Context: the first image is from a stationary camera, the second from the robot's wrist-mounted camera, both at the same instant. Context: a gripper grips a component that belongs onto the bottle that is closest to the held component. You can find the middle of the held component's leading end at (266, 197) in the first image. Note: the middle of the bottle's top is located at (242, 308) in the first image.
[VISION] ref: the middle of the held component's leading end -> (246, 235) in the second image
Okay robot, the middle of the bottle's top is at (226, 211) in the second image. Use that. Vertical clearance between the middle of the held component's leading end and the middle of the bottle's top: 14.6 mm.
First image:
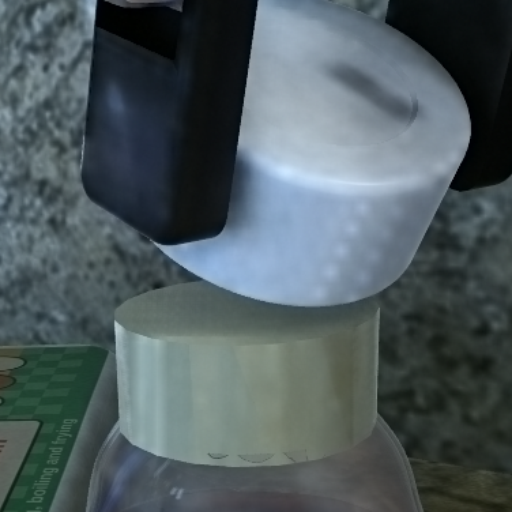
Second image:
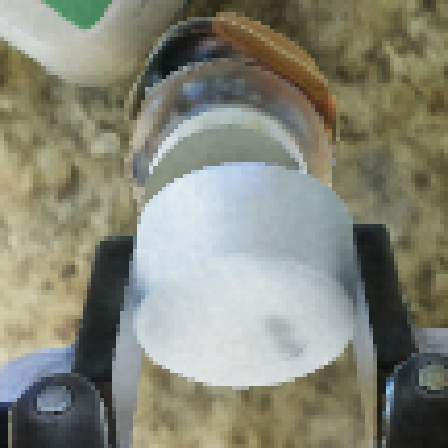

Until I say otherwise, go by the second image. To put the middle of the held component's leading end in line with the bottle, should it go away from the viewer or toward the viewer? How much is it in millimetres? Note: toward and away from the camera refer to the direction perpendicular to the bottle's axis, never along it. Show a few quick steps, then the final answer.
The second image: leading end at (246, 235), bottle at (226, 211)
The first image: leading end at (266, 197), bottle at (242, 308)
Let g be the gap along the axis, d the offset away from the second image's camera, and s the offset to the right in the second image
s ≈ 4.1 mm
In the second image it looks 4.1 mm out along the axis: 0.3 g + 0.95 d - 0.03 s = 4.1
In the first image it looks 14.7 mm out along the axis: 0.96 g - 0.22 d + 0.14 s = 14.7
Solving: g = 14.7 mm, d = -0.2 mm
Final answer: 0.2 mm away

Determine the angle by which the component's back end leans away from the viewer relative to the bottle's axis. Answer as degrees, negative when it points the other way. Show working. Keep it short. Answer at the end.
If it were straight, the component would be seen about 19° from end-on
It's seen about 53° from end-on
Its back end leans 53 - 19 = 34° away from the viewer, so its leading end points toward the viewer
Final answer: +34

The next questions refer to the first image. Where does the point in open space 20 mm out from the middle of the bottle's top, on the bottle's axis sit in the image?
(240, 161)

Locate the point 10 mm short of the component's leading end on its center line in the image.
(292, 137)

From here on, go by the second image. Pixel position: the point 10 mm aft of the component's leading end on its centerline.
(245, 281)

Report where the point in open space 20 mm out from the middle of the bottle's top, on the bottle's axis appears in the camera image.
(223, 246)

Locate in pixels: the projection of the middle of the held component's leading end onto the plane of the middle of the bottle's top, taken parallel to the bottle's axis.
(246, 210)

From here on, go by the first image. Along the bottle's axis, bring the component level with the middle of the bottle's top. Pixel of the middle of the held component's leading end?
(267, 302)

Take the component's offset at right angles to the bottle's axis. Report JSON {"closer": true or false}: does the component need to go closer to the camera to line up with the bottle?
{"closer": true}

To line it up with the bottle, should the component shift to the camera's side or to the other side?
the camera's side
